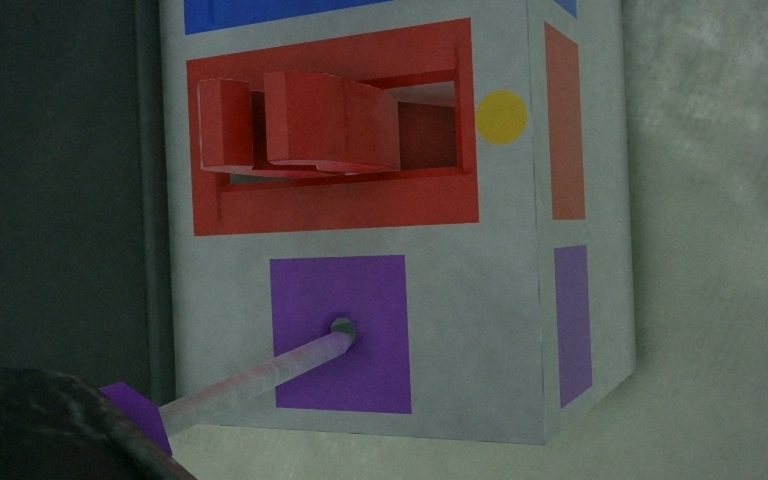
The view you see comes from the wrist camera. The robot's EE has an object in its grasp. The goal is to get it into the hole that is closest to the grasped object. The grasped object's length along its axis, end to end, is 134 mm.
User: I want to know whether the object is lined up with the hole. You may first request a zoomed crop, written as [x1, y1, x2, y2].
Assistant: [290, 270, 430, 410]
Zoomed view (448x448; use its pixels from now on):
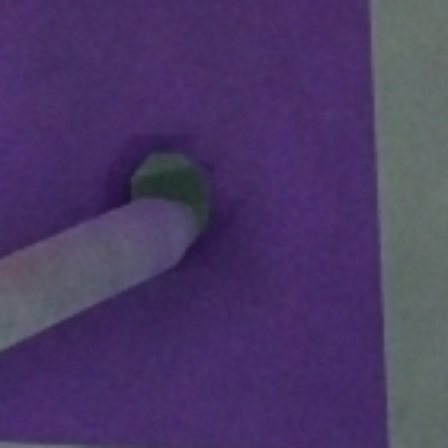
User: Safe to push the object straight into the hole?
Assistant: Not yet. Tilt the object's tail end 5 degrees toward the top of the picture, pivoting on its leading end. Shift the object 2 mm toward the top of the picture and 3 mm away from the viewer. Then slide it straight in.
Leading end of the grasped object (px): (181, 221)
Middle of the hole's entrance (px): (153, 205)
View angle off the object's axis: 31 degrees
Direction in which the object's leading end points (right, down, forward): [0.43, -0.12, 0.90]
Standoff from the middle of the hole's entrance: 2 mm
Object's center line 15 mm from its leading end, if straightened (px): (70, 249)
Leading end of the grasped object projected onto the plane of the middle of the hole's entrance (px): (191, 218)
